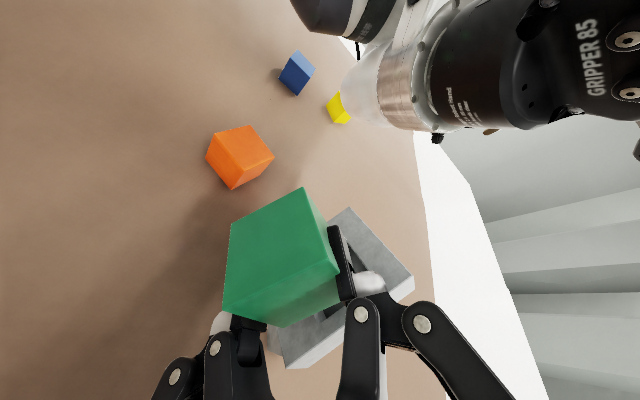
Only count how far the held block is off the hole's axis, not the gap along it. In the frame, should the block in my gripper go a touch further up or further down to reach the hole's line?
up
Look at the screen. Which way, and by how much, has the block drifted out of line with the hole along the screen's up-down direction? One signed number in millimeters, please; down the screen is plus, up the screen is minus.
+8 mm
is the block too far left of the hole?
yes
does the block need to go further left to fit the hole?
no
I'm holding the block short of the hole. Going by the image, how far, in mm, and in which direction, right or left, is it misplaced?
5 mm, left
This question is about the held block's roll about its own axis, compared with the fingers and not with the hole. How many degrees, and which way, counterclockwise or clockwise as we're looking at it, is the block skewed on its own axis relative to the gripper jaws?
9 degrees counterclockwise
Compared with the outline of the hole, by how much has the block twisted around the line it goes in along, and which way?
Clockwise, 10°.
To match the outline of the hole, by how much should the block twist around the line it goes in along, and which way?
Anticlockwise, 10°.
